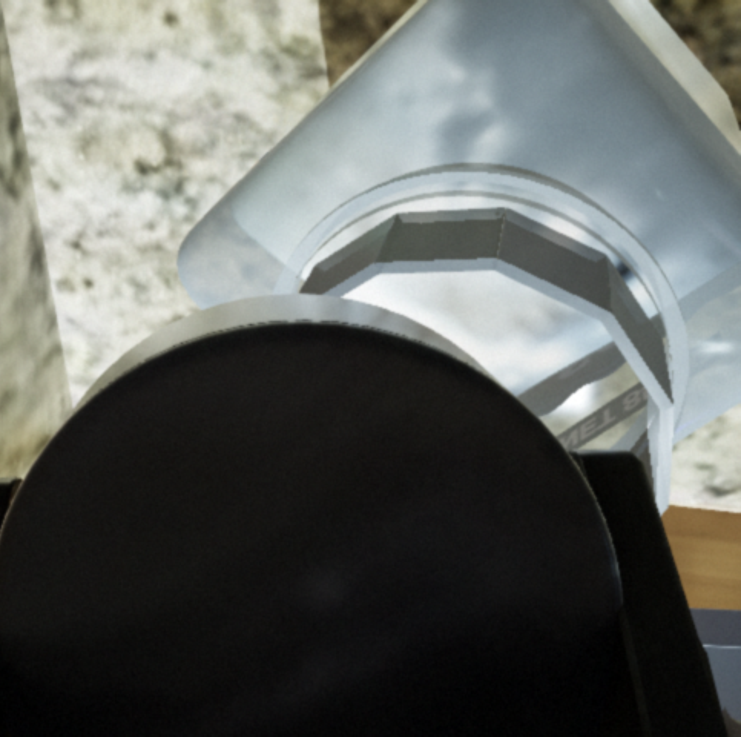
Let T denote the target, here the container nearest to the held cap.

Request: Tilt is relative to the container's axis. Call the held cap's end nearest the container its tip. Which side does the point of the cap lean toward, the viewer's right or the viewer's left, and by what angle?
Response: The viewer's left, 11°

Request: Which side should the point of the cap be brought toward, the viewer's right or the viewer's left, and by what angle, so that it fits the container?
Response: The viewer's right, 11°

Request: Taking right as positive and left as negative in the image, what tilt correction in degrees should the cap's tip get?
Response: 11°

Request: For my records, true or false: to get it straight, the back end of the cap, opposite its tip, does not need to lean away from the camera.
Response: False

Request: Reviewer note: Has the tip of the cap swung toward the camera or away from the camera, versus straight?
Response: The tip has swung 22° away from the camera.

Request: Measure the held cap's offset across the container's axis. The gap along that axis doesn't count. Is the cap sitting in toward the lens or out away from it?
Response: out

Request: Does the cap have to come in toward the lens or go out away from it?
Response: in

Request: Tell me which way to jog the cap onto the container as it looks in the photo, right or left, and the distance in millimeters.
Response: Right, 12.7 millimeters

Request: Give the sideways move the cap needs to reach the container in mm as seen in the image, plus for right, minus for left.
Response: +12.7 mm

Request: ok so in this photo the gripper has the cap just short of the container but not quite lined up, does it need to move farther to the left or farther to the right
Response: farther to the right
